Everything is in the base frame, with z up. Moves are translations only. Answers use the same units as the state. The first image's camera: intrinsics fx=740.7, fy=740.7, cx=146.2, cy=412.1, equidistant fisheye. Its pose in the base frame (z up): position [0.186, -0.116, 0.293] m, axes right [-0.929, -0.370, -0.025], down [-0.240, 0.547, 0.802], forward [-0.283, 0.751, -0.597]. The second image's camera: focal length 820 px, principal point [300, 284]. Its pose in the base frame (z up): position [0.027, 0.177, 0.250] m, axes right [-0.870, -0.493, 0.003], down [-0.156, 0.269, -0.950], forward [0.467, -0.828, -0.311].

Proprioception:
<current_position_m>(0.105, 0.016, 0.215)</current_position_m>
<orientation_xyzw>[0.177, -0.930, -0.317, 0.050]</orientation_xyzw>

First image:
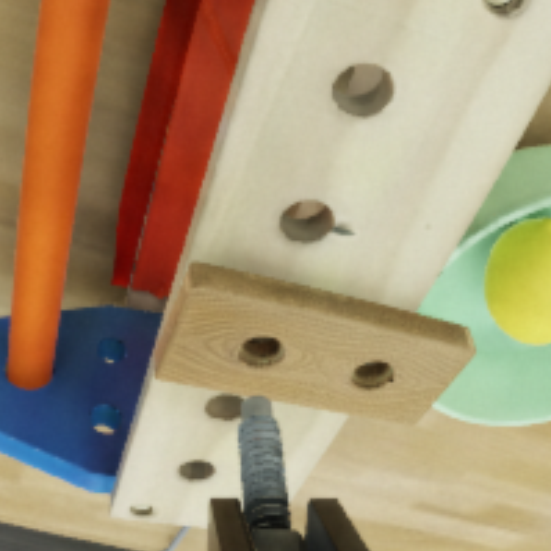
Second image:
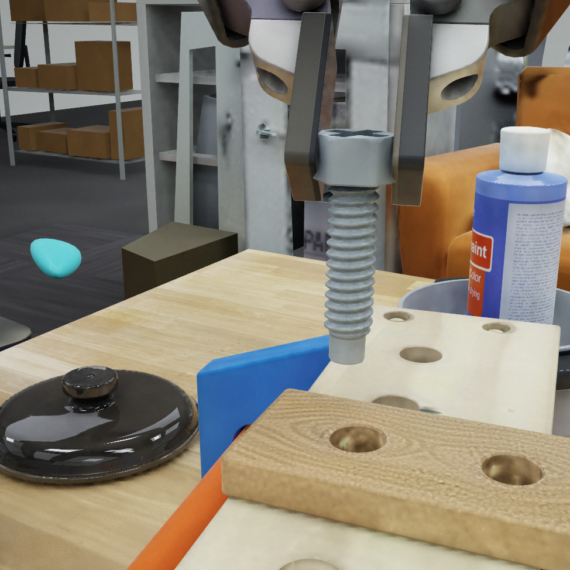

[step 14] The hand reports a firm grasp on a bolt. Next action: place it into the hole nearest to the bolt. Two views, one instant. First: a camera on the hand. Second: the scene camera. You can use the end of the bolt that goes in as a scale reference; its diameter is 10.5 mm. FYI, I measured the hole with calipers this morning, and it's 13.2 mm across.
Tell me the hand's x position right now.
0.105 m

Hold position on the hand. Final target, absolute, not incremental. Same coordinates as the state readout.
(0.105, 0.016, 0.215)

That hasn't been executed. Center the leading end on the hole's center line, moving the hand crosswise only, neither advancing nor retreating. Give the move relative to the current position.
(-0.003, 0.000, 0.000)
